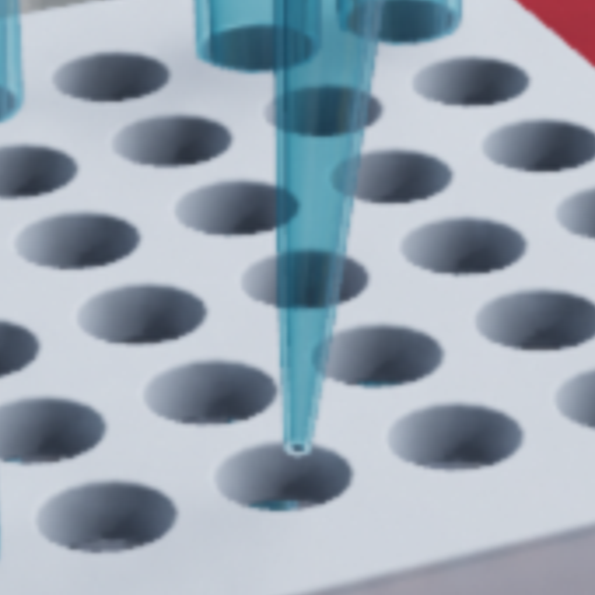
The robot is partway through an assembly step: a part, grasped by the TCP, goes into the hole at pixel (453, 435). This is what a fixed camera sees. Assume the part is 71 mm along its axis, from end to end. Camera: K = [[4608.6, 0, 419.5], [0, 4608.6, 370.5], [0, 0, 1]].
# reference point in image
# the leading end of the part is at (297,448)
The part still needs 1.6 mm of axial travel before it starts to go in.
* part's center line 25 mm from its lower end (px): (324,55)
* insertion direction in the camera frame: [0.00, 0.88, 0.48]
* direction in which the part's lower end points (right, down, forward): [-0.07, 0.83, 0.55]
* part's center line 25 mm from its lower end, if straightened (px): (291,35)
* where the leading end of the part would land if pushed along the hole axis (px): (298,473)

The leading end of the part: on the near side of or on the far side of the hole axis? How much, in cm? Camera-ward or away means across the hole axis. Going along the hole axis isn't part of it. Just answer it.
near side, 0.41 cm

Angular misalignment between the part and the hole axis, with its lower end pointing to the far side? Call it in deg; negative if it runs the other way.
4.9

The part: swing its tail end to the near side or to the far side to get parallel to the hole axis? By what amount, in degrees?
far side, 4.9 deg

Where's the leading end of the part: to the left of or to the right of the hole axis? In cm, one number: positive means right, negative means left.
-0.87
